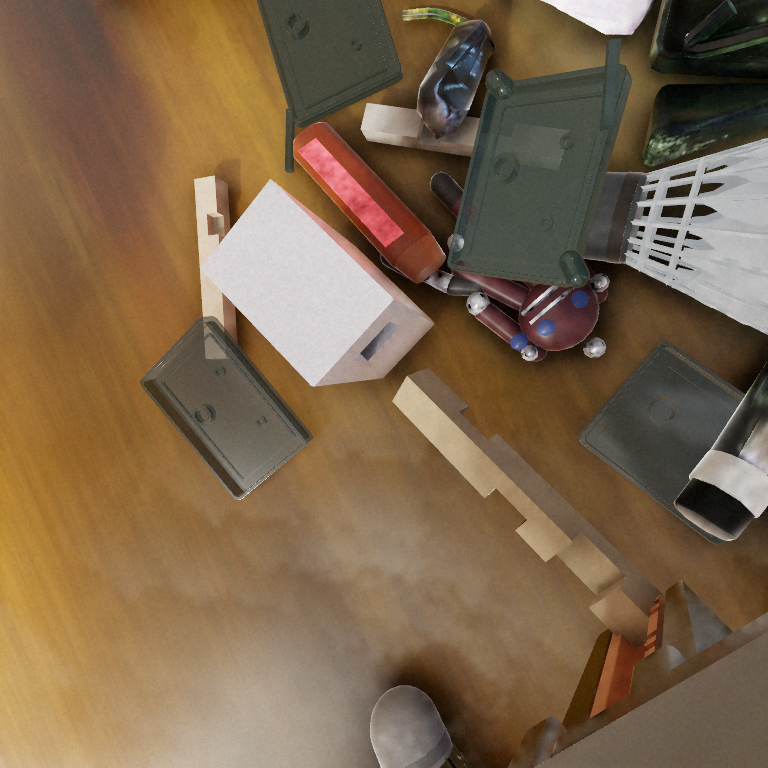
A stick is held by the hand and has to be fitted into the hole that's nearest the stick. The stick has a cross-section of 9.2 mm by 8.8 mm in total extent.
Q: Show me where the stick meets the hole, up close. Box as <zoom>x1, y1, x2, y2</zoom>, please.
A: <zoom>280, 280, 510, 510</zoom>
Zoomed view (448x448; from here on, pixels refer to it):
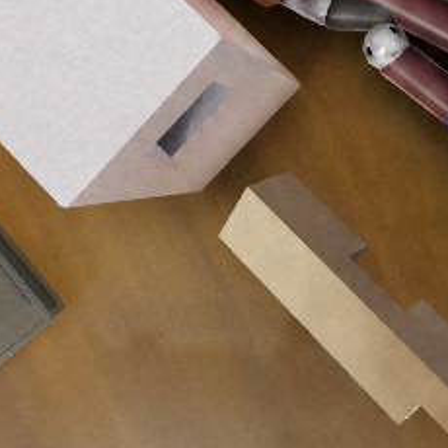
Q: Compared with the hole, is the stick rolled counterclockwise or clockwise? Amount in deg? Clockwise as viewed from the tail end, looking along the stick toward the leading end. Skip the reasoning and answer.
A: Counterclockwise, 29 deg
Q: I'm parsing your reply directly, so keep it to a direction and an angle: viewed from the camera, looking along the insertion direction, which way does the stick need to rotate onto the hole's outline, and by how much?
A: clockwise 29°
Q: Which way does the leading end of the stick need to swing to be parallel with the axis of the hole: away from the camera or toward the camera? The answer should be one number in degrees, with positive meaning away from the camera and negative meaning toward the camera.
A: -13
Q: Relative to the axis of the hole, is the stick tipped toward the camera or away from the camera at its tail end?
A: Toward
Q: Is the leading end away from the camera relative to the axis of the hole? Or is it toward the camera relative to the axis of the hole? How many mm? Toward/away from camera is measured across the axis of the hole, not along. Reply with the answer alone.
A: Toward, 6.1 mm
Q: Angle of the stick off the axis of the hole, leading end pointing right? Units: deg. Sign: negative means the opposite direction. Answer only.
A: 0
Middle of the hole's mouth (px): [190, 122]
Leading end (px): [253, 203]
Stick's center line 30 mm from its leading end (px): [421, 372]
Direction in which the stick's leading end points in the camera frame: [-0.65, -0.67, 0.36]
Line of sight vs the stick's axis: 71 deg
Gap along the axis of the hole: 15.1 mm
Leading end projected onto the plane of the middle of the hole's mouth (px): [174, 123]
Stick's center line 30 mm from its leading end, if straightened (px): [420, 370]
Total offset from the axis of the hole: 6.3 mm
